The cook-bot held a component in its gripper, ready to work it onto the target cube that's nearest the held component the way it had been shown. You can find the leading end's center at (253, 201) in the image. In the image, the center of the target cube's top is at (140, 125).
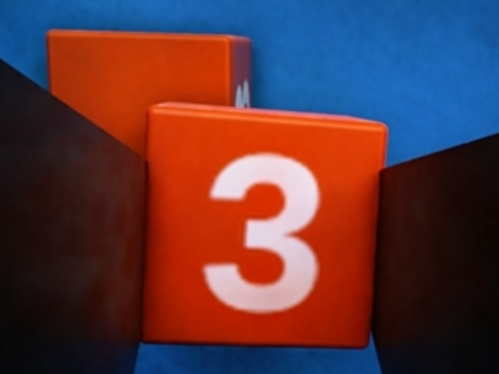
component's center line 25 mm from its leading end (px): (261, 227)
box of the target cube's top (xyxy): [42, 28, 232, 217]
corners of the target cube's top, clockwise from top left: (42, 28), (231, 34), (232, 217), (52, 212)
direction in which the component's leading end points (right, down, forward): [-0.17, -0.16, 0.97]
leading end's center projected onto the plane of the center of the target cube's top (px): (256, 196)
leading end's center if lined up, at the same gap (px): (132, 128)
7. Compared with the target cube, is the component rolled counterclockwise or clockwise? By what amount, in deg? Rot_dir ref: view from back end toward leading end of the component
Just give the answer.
clockwise, 3 degrees
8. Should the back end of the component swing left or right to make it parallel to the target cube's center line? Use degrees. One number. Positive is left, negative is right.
+9
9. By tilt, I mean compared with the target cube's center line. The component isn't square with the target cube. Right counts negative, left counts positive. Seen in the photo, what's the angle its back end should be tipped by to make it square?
9°
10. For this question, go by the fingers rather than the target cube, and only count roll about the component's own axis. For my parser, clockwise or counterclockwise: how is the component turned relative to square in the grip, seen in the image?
clockwise
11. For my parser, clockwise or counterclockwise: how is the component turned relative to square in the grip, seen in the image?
clockwise
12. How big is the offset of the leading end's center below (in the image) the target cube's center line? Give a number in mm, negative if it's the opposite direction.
+11.8
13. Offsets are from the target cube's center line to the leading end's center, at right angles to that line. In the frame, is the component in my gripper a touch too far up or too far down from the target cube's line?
down
